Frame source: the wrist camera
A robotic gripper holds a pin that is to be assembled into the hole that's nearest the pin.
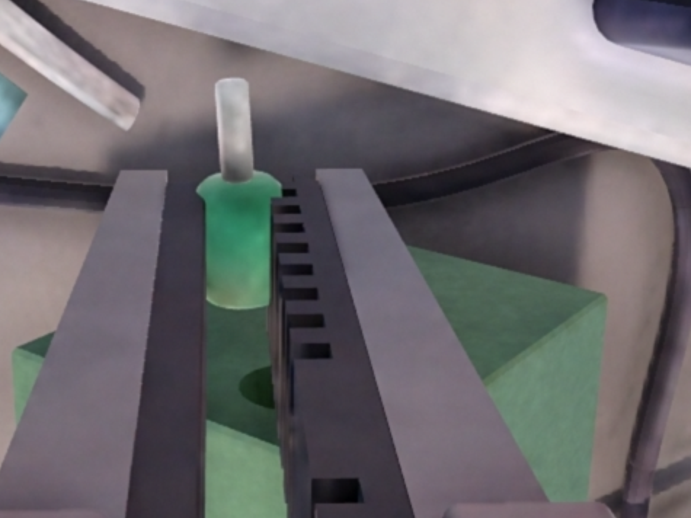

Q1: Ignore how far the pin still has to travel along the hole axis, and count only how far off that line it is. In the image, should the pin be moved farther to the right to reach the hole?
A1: Yes

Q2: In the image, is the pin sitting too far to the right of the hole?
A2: No

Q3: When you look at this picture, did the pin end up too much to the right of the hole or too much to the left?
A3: left

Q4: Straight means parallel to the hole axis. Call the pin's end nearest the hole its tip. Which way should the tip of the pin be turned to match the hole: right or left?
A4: Left

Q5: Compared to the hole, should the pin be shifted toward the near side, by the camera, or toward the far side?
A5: Toward the far side, 4.6 mm.

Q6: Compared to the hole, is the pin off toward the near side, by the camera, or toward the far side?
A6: Toward the near side, 4.6 mm.
